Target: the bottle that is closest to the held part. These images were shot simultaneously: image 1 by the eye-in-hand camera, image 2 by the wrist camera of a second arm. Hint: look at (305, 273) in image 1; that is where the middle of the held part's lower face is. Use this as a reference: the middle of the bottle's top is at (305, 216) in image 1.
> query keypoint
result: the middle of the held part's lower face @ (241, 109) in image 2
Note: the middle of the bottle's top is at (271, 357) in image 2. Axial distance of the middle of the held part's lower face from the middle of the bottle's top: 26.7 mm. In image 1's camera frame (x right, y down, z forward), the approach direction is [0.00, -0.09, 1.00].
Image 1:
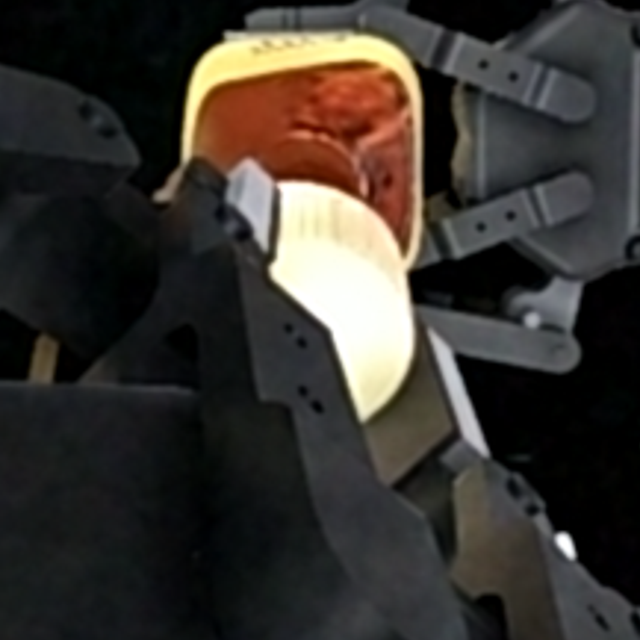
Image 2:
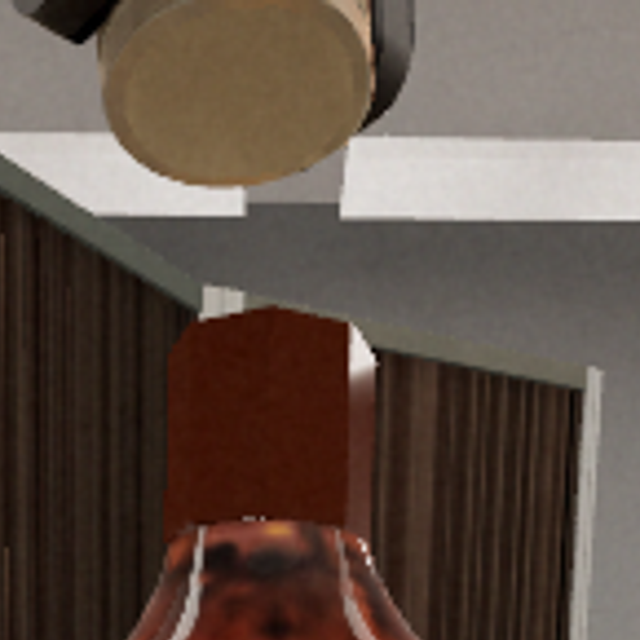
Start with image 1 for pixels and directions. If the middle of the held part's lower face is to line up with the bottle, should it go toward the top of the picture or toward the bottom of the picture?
up

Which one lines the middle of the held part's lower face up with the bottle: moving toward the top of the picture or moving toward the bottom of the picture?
up

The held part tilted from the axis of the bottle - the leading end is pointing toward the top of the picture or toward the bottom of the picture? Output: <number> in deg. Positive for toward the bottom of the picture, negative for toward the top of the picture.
-7
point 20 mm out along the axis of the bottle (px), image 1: (307, 239)
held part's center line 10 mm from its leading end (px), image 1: (305, 297)
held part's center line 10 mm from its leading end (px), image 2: (232, 14)
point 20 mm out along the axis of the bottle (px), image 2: (275, 171)
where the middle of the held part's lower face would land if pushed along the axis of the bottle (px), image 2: (237, 359)
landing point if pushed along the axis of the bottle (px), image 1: (303, 237)

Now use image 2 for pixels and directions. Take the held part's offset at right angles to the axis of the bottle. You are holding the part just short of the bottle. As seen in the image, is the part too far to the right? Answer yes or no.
No
